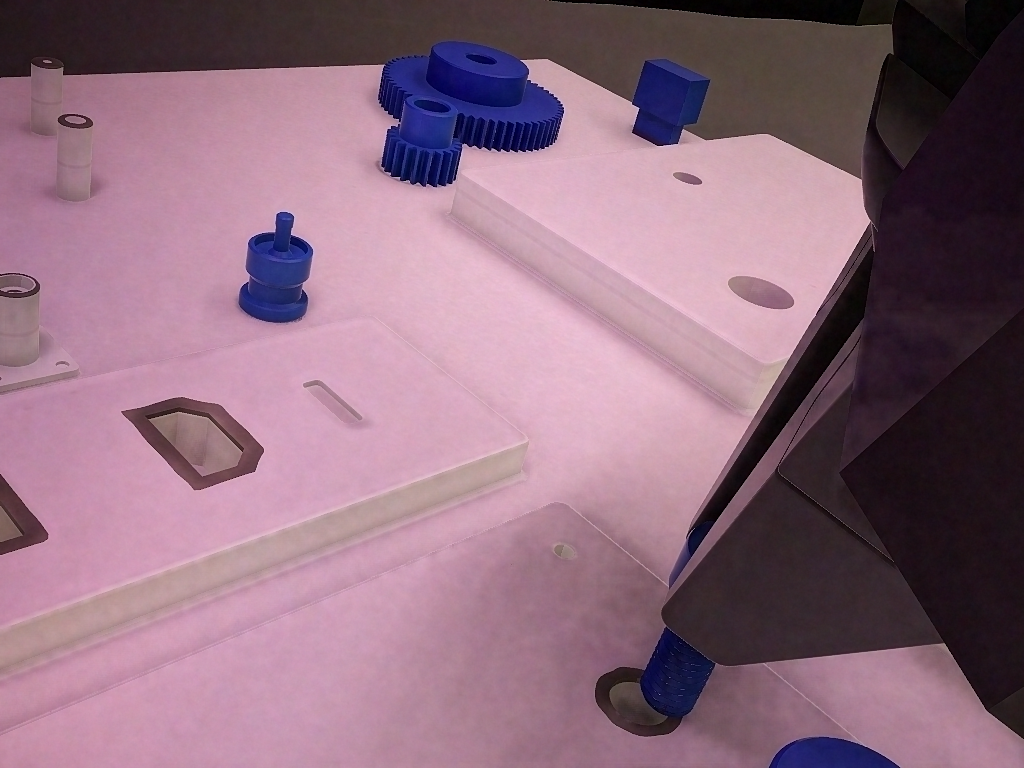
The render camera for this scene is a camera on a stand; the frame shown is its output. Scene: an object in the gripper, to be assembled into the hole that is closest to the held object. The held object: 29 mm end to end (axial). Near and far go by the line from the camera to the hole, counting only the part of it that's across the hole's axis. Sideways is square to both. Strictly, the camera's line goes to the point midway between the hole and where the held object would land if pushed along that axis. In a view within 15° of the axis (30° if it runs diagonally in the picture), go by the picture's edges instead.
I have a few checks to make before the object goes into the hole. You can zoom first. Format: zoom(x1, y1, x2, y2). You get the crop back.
zoom(600, 598, 770, 768)
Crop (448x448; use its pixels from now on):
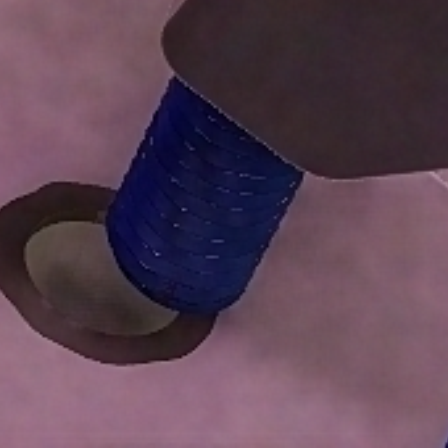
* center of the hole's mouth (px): (104, 271)
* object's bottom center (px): (175, 252)
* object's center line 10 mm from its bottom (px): (234, 135)
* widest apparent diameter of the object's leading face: 157 px
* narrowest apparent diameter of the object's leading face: 114 px
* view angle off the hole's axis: 47 degrees
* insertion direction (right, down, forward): [-0.22, 0.83, 0.50]
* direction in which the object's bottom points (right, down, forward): [-0.23, 0.77, 0.60]
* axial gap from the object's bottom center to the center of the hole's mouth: 0.8 mm
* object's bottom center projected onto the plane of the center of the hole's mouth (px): (171, 262)
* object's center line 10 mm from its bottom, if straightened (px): (231, 118)
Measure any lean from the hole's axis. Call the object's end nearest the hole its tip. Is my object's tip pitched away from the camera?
Yes.
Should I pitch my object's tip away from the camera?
No.
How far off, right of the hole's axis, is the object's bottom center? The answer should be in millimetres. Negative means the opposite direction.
3.1
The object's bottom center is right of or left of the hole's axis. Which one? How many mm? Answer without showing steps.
right, 3.1 mm
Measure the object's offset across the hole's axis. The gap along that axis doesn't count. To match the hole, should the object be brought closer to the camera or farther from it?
Closer
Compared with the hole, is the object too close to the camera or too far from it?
Too far
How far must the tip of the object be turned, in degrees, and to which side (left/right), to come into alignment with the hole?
3 degrees, right
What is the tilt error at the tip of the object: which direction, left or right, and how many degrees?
Left, 3°
